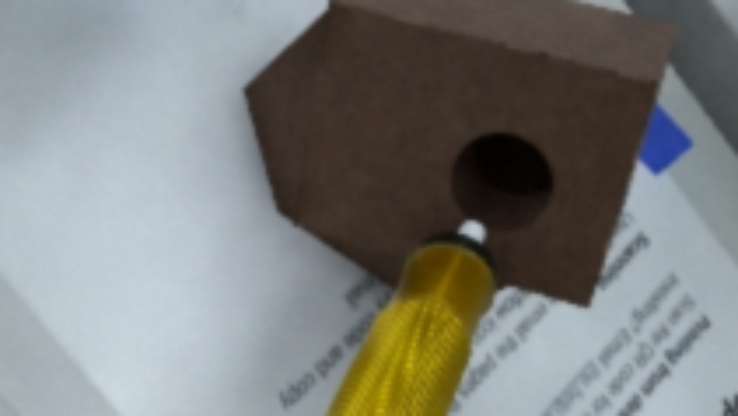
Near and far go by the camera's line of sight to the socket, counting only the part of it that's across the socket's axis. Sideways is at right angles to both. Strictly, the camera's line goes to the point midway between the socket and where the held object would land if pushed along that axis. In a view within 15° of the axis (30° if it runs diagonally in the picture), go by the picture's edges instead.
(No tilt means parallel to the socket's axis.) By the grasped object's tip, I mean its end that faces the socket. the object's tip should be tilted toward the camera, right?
no
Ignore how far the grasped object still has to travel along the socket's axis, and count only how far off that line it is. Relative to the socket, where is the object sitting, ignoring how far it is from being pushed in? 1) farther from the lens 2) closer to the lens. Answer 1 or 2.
1
